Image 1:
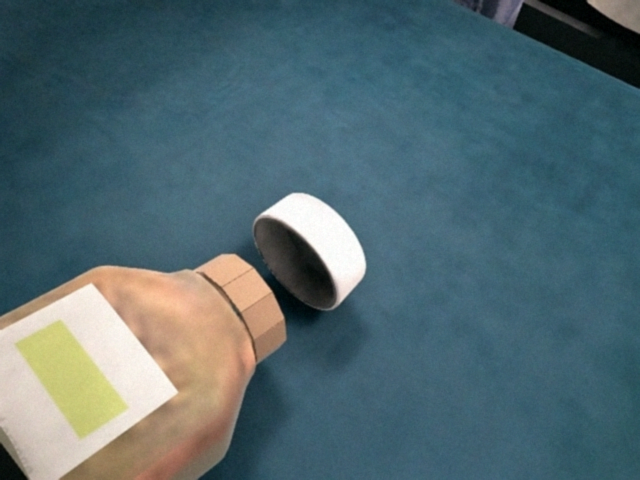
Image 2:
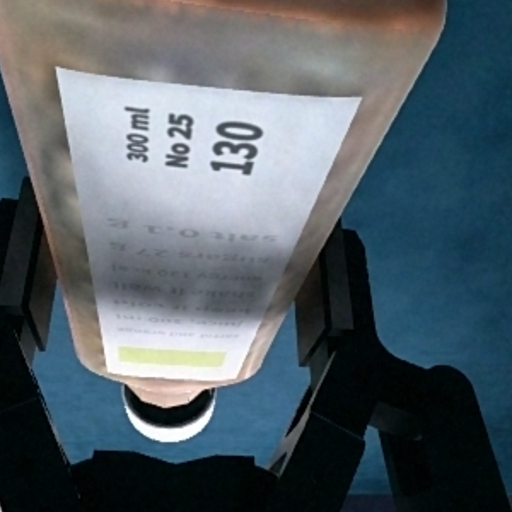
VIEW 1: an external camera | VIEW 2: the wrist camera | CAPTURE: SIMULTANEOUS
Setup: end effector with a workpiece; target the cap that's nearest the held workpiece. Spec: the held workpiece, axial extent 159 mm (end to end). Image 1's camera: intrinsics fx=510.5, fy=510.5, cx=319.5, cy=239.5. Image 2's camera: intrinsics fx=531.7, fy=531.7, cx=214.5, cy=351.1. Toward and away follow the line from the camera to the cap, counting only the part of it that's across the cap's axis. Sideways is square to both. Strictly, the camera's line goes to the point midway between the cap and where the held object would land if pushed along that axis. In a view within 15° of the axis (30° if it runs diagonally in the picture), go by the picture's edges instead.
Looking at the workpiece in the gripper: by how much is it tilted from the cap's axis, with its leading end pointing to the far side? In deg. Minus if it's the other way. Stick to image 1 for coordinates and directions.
6
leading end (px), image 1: (250, 301)
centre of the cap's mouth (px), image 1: (293, 265)
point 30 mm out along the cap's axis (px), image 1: (229, 321)
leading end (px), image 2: (167, 365)
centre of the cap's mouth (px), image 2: (169, 385)
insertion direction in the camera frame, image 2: [-0.04, 0.53, 0.85]
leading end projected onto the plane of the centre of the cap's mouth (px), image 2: (168, 389)
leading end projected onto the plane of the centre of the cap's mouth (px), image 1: (294, 262)
